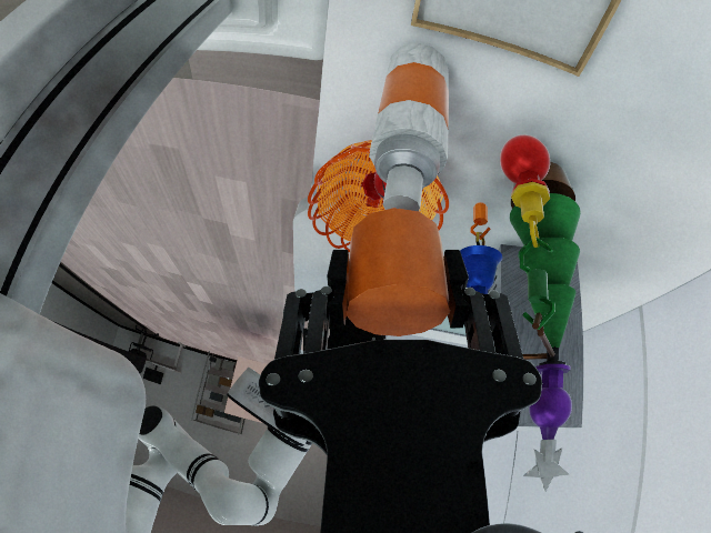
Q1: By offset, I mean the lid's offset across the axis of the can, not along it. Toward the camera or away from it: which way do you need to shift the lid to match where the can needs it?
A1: Toward
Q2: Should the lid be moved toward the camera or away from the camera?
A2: toward the camera
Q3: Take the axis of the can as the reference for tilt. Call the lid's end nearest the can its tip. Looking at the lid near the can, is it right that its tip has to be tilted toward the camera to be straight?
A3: Yes
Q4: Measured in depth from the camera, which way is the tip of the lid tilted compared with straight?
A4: Away from the camera
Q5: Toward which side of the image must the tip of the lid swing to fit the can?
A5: Right
